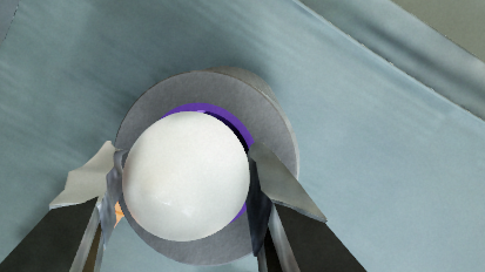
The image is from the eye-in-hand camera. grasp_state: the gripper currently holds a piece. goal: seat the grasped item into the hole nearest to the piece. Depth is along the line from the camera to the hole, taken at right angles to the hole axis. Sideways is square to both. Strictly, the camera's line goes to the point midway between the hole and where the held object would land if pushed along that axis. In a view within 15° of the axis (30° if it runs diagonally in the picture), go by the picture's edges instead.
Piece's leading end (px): (191, 171)
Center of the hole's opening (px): (198, 165)
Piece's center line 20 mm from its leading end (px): (170, 183)
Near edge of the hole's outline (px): (248, 145)
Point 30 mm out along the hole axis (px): (170, 175)
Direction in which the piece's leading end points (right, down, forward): [0.24, 0.08, 0.97]
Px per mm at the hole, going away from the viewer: 2.6
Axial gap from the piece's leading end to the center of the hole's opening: 16 mm
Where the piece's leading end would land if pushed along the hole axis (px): (204, 166)
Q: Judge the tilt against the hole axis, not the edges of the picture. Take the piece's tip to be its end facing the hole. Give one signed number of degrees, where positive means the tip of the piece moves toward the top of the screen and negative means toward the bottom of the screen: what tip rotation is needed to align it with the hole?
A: -3
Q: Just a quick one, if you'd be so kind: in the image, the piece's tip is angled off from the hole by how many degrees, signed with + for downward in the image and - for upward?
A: -3°
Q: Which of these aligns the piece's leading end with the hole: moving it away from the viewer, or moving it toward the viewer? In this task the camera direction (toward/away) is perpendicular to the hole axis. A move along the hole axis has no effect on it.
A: Away
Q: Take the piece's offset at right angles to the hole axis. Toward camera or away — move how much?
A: 2 mm away from the camera.
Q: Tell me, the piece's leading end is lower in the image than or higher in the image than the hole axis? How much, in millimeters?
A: Lower, 1 mm
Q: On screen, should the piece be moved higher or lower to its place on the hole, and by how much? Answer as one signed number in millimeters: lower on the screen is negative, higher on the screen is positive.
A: +1 mm
